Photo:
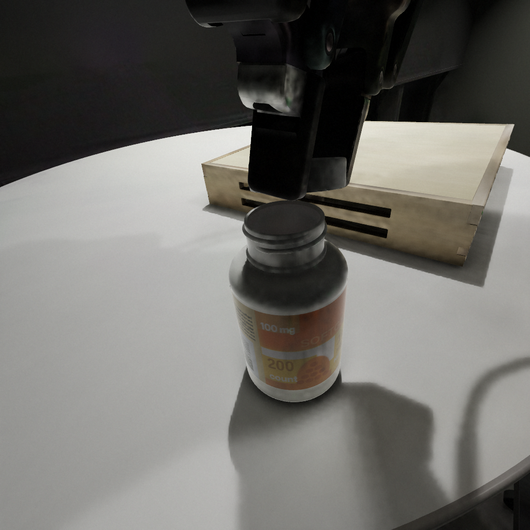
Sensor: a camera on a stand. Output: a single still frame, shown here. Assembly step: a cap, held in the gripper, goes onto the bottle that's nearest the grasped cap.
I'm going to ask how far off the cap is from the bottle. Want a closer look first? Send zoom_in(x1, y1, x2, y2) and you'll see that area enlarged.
zoom_in(180, 90, 370, 280)
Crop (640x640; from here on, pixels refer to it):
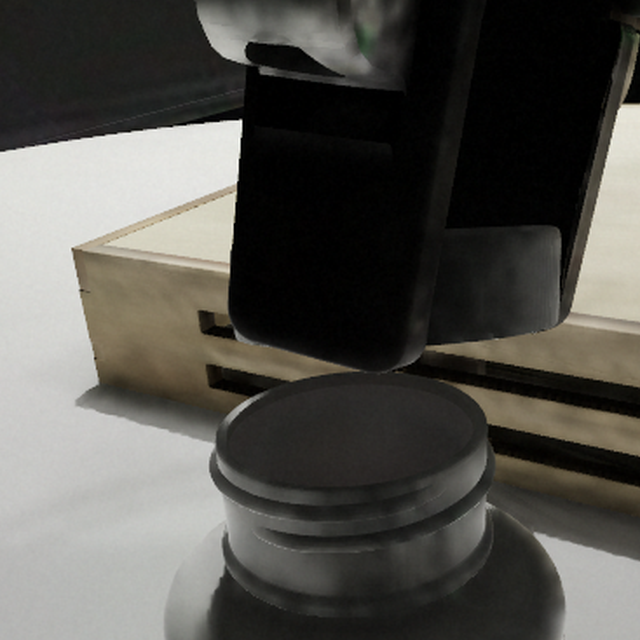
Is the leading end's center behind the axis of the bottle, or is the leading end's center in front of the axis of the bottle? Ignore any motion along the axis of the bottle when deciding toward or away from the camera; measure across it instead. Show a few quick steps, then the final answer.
Leading end at [393, 327], bottle at [349, 424]
Gap along the axis ≈ 9.8 mm
Pushed straight on, it lands at [396, 399]
Its miss has a component of 22.2 px away from the viewer
Scale that way ≈ 3.31 px/mm
Offset = 22.2 / 3.31 = 6.7 mm
Answer: Behind
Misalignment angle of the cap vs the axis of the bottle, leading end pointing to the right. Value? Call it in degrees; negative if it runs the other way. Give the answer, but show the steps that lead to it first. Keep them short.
Leading end at [393, 327]
10 mm back along its center line: [392, 244]
If it were straight, that would be at [391, 248]
The difference has a component of 1.7 px to the right
At about 8.22 px/mm, that's 1.7 / 8.22 = 0.2 mm
Its upper end leans asin(0.2 / 10) = 1° that way, so its leading end points to the left
Answer: -1
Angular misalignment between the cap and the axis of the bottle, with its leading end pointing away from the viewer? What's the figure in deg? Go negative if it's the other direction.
-14
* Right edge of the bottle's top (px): [488, 415]
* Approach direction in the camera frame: [0.09, 0.81, 0.57]
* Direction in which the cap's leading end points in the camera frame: [0.06, 0.93, 0.35]
